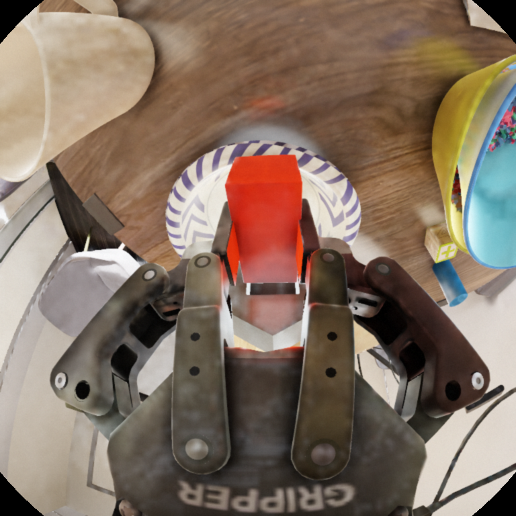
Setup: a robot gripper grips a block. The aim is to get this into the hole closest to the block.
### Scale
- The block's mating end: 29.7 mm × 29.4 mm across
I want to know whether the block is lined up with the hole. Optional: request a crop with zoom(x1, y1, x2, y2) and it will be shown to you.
zoom(170, 140, 380, 350)
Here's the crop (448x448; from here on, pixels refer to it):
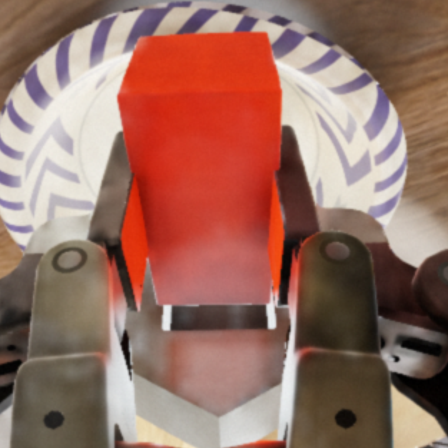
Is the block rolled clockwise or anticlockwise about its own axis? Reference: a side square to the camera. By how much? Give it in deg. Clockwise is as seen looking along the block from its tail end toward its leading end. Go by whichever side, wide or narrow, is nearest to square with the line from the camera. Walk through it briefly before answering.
Across its leading end, its midline runs from (160, 265) to (267, 263)
Square to the camera, that would run from (160, 267) to (267, 261)
So it's rolled about 4° clockwise
So: Clockwise, 4°
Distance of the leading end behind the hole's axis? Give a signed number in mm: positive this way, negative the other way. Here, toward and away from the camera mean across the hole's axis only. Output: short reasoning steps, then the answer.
Leading end at (213, 264), hole at (217, 285)
Gap along the axis ≈ 6.0 mm
Pushed straight in, it lands at (214, 278)
Its miss has a component of 7.2 px away from the viewer
Scale that way ≈ 2.74 px/mm
Offset = 7.2 / 2.74 = 2.6 mm
So: +2.6
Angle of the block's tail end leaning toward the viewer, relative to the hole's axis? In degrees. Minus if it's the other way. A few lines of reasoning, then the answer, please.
If it were straight, the block would be seen about 42° from end-on
It's seen about 43° from end-on
Its tail end leans 43 - 42 = 1° away from the viewer, so its leading end points toward the viewer
So: -1
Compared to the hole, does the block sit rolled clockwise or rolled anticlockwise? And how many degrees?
Clockwise, 2°
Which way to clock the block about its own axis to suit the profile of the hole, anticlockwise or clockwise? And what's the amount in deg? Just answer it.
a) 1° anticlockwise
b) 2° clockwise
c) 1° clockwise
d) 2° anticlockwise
d
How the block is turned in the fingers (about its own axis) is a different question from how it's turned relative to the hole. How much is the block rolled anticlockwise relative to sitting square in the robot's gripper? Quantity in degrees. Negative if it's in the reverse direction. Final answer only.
-2
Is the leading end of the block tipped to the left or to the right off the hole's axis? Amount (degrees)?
Right, 1°
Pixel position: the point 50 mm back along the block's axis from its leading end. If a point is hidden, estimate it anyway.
(203, 101)
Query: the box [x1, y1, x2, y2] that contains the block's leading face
[155, 227, 270, 306]
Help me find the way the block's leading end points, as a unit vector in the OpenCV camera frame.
[0.08, 0.70, 0.71]
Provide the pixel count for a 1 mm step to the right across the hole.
3.6
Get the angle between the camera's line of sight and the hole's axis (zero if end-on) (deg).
39°
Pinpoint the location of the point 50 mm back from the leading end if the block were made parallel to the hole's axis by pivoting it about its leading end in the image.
(205, 103)
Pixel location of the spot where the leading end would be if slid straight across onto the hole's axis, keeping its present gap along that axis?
(217, 271)
